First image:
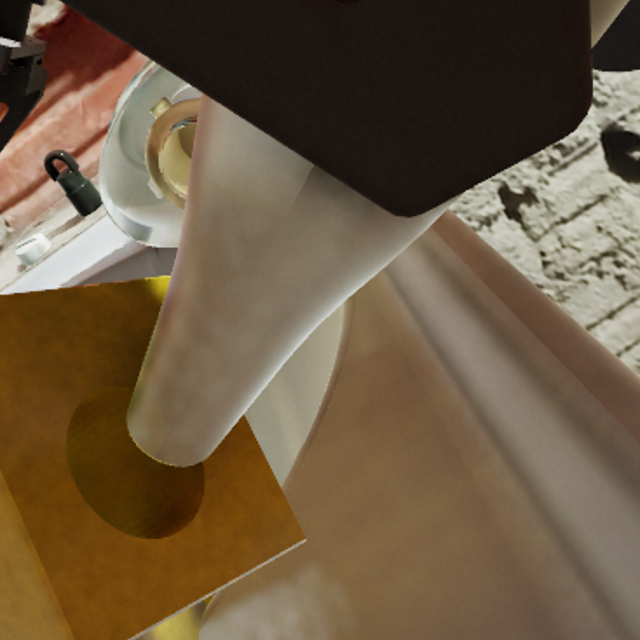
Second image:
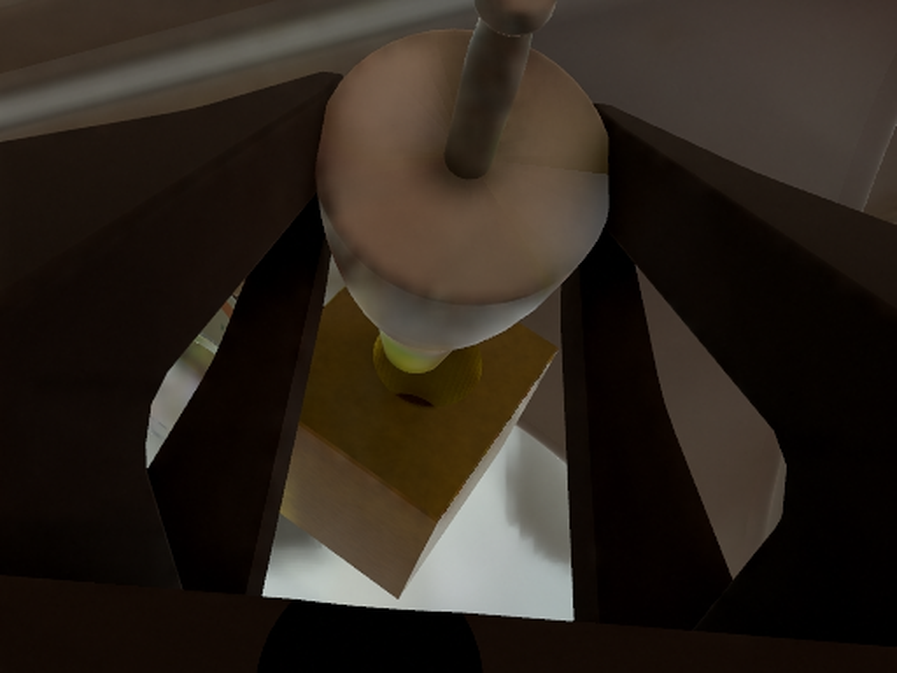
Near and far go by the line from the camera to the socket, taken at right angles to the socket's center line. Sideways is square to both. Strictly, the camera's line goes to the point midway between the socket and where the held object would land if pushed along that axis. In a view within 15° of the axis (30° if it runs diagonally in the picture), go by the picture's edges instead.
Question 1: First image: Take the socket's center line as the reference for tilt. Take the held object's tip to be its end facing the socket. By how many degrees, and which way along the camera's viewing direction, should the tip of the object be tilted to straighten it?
3° toward the camera
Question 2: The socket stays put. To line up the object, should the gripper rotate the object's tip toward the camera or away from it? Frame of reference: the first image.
Rotate the tip 3° toward the camera.
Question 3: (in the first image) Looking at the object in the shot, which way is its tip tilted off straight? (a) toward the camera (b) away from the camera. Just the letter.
b
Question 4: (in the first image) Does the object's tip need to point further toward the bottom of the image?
No
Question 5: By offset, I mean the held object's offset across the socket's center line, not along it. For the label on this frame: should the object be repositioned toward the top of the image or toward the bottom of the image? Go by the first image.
Bottom
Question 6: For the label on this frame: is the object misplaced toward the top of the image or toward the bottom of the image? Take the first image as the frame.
Top
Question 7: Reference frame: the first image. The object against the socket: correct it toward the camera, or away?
toward the camera
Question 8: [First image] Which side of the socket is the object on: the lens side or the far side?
the far side
